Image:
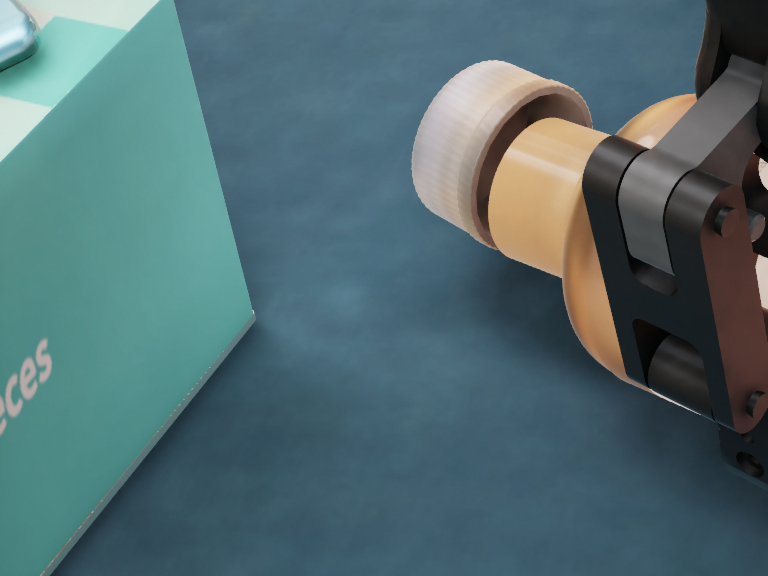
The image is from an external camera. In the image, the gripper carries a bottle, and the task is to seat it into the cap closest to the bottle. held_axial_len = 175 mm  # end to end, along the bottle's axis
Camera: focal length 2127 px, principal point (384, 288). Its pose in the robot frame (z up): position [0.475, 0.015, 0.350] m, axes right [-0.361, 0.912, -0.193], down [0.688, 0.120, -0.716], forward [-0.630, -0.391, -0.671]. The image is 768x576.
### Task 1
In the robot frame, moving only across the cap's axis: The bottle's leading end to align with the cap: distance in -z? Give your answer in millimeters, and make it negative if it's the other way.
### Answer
-1.8
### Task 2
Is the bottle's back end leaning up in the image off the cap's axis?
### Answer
yes
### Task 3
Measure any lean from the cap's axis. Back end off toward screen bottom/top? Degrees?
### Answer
Toward screen top, 5.8°
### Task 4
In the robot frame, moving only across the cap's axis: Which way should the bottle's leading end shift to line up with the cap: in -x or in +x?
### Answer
-x
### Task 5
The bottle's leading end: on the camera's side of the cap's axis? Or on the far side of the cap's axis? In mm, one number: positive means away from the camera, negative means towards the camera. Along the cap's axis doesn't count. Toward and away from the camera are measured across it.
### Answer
-0.5
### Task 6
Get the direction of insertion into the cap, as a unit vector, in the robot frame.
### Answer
[-0.42, -0.91, 0.00]
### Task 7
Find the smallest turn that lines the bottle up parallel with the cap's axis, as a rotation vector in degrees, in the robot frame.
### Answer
[-4, 2, -4]
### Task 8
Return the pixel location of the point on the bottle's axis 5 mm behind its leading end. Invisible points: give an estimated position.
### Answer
(554, 195)
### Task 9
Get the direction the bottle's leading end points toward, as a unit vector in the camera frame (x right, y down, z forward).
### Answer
[-0.71, -0.30, 0.63]
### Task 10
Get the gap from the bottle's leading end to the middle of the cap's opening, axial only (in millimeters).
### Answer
4.1 mm
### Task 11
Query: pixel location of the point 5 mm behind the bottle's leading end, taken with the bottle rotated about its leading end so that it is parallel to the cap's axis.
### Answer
(553, 197)
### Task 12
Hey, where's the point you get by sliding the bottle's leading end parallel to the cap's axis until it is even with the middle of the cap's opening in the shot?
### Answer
(524, 182)
